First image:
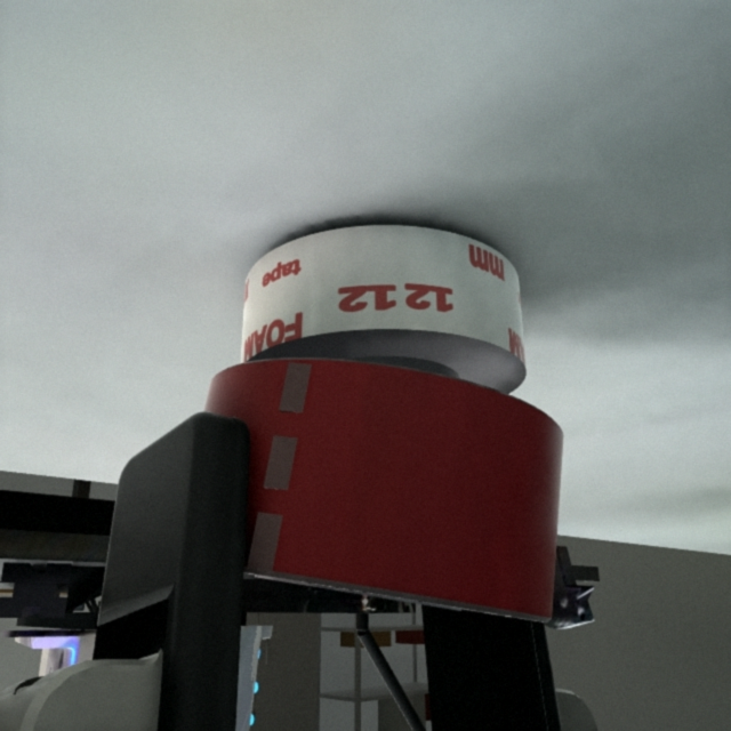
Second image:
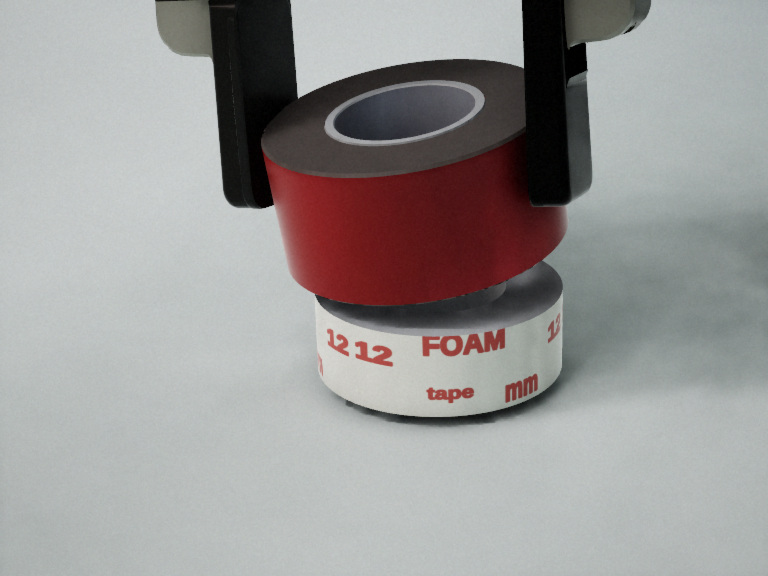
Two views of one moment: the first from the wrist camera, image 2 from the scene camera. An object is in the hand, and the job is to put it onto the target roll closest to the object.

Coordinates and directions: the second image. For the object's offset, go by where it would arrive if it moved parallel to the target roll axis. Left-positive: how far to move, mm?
-2.2 mm
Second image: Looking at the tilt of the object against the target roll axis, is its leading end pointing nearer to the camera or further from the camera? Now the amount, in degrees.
4 deg further
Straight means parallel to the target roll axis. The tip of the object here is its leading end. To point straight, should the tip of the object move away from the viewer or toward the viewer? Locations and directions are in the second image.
toward
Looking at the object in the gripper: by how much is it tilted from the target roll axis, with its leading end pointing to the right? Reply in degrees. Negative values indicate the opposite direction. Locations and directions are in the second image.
8
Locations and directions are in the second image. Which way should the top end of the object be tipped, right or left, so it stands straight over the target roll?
It should be tipped right.
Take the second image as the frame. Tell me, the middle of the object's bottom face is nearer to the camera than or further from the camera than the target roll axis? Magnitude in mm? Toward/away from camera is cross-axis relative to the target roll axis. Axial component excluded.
5.0 mm further
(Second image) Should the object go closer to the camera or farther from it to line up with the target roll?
Closer
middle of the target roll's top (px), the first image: [382, 382]
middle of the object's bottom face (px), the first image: [383, 418]
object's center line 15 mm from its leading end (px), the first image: [368, 517]
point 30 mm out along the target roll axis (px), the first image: [384, 574]
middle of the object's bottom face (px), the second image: [425, 238]
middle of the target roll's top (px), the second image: [438, 285]
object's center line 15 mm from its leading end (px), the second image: [412, 164]
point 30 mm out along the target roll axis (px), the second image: [435, 130]
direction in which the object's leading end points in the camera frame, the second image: [0.17, 0.88, 0.44]
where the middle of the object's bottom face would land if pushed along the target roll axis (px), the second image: [426, 275]
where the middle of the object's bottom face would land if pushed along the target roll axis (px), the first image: [382, 371]
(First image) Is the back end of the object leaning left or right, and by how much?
Left, 9°
